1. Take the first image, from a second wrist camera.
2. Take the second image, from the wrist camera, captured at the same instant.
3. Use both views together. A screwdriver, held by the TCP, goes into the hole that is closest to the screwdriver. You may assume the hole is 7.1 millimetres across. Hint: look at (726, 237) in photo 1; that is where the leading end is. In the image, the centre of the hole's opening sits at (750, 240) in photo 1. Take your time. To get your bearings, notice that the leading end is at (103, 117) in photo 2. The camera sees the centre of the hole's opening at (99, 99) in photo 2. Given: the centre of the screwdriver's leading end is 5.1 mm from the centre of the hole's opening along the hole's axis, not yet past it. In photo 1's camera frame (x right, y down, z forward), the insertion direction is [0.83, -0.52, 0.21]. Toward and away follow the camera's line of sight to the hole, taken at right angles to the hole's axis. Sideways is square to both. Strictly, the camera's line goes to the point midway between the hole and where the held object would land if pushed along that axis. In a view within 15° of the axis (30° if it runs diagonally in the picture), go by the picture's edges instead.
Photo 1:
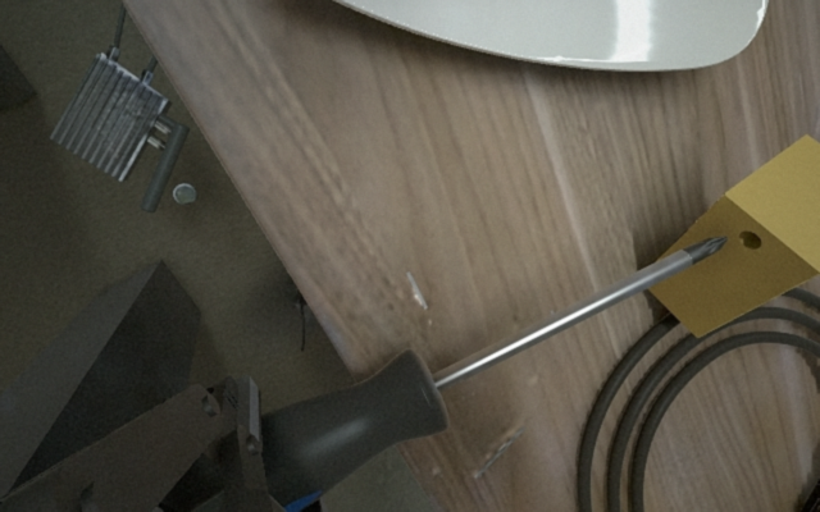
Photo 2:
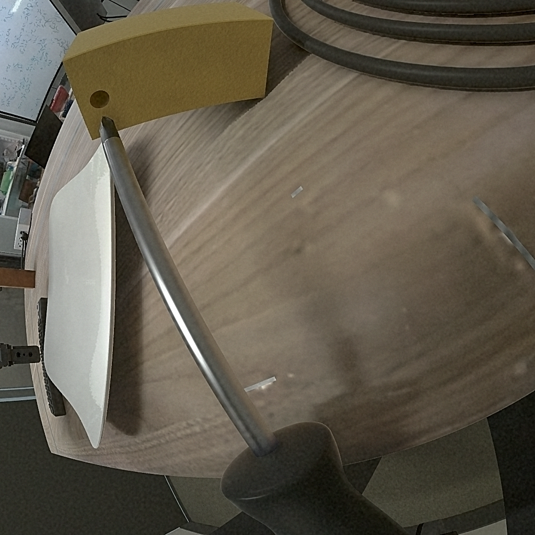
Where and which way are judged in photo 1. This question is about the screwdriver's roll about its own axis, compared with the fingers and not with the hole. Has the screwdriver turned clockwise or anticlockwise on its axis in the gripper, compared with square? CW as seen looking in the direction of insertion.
anticlockwise
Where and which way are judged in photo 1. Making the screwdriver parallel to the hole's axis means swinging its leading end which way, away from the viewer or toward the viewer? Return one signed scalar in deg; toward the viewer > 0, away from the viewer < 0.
-9
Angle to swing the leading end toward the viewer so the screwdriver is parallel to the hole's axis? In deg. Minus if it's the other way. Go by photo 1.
-9
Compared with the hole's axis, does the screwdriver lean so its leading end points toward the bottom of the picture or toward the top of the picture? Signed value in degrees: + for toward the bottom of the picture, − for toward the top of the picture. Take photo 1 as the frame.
+10
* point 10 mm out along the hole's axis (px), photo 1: (729, 256)
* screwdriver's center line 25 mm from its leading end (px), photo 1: (658, 271)
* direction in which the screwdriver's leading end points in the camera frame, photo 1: [0.89, -0.45, 0.00]
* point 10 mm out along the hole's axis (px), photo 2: (98, 112)
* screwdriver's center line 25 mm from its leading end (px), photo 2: (120, 165)
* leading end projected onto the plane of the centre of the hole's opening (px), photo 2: (103, 110)
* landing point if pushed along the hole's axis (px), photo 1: (736, 229)
